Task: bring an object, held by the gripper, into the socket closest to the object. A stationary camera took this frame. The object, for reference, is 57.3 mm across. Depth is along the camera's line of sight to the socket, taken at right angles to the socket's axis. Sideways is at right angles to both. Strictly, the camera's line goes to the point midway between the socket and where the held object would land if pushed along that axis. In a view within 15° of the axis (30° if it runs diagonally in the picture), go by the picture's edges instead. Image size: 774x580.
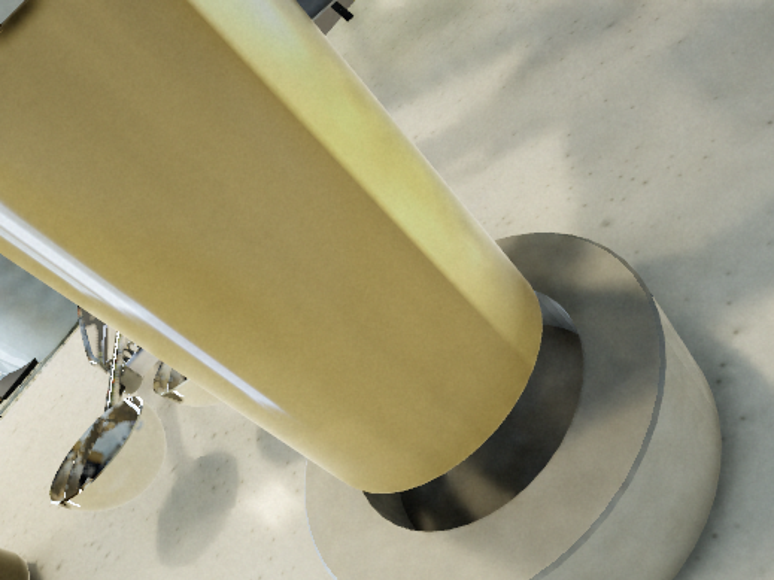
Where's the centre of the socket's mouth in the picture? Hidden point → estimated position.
(459, 398)
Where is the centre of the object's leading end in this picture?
(430, 374)
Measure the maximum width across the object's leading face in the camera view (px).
268 px
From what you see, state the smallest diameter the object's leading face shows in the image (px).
155 px
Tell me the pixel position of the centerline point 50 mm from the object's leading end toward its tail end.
(253, 214)
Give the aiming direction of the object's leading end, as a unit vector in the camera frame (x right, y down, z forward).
[0.57, 0.57, 0.60]
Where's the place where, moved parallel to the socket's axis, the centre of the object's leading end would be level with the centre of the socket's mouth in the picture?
(445, 387)
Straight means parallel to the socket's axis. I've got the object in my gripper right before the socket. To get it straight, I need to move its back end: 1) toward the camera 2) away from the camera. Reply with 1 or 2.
1
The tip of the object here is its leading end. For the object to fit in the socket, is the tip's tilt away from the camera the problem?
No
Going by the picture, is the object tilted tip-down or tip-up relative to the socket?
tip-down
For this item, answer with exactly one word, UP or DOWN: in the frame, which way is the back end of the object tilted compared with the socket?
UP
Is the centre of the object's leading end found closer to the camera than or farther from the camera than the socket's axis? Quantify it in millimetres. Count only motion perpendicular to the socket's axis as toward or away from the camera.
farther, 5.8 mm
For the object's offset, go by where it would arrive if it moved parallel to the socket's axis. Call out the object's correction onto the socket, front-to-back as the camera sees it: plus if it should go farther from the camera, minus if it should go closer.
-5.8 mm
